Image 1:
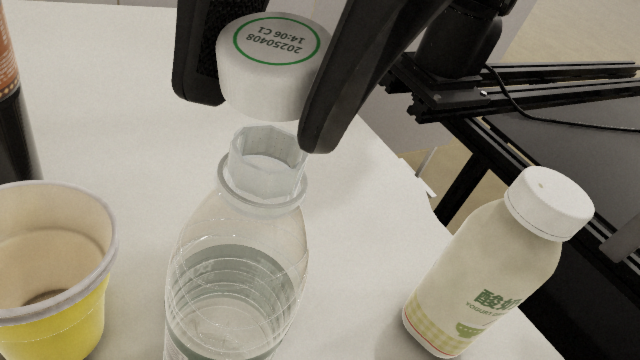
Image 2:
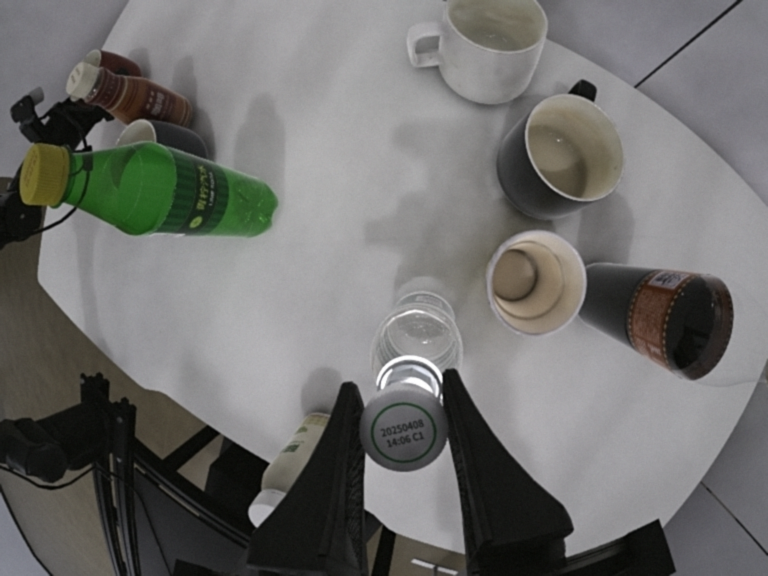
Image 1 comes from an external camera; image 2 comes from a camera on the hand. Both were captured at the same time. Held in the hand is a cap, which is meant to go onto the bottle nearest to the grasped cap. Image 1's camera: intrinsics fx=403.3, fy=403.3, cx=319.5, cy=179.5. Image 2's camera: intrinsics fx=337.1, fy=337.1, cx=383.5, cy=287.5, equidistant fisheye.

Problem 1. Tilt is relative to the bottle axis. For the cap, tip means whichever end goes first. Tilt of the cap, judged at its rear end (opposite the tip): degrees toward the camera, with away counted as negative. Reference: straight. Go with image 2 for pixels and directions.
13°
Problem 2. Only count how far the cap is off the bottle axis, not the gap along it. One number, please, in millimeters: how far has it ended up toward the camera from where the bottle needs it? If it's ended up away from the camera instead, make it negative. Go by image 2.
+3.4 mm
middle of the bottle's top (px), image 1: (270, 146)
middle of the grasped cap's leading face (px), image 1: (276, 85)
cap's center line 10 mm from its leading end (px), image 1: (277, 54)
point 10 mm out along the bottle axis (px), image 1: (277, 121)
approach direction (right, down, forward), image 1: [-0.27, 0.71, 0.65]
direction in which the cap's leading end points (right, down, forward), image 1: [-0.09, 0.63, 0.77]
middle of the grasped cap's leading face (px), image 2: (404, 421)
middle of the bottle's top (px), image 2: (407, 402)
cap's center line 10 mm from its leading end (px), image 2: (403, 429)
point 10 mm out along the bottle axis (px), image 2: (405, 413)
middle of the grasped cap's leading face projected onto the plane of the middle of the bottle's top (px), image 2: (409, 396)
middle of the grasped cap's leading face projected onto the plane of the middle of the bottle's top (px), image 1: (262, 148)
